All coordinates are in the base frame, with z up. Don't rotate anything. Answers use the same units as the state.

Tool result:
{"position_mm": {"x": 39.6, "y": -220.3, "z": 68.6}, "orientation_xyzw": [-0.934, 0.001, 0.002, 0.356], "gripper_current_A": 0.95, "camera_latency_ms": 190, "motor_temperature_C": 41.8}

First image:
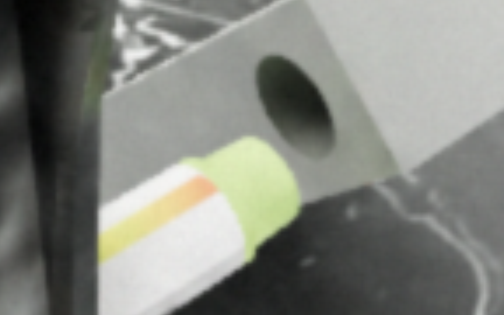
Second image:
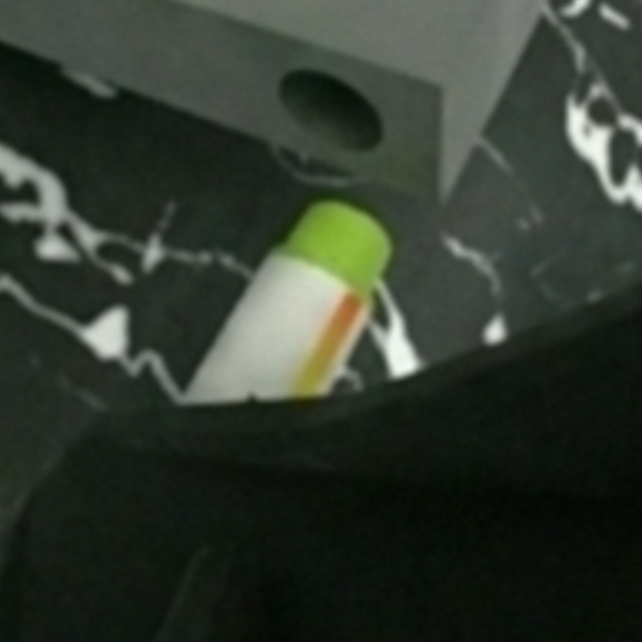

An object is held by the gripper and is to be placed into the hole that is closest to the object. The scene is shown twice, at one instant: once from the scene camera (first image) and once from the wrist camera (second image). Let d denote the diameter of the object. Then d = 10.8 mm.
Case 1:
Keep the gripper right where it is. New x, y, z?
{"x": 39.6, "y": -220.3, "z": 68.6}
